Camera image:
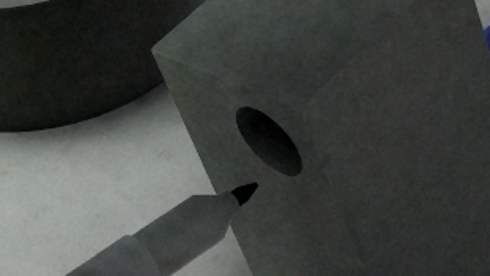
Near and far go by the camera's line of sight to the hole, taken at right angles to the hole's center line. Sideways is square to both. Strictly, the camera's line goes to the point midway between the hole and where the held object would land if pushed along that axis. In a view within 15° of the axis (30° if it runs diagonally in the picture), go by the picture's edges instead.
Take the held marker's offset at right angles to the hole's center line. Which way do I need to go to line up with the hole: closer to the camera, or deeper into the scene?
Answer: Closer to the camera.
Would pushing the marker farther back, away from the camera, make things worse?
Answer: Yes
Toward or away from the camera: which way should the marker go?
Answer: Toward the camera
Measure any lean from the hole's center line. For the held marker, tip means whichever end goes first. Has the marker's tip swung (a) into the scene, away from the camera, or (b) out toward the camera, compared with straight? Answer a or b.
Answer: a
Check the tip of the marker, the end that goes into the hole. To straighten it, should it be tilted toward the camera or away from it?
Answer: Toward the camera
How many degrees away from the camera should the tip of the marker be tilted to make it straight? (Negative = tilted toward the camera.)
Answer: -6°
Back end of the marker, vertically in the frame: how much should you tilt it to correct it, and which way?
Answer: 9°, down
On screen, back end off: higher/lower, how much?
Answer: Higher, 9°
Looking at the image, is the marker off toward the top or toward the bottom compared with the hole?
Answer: It's off toward the bottom of the image.
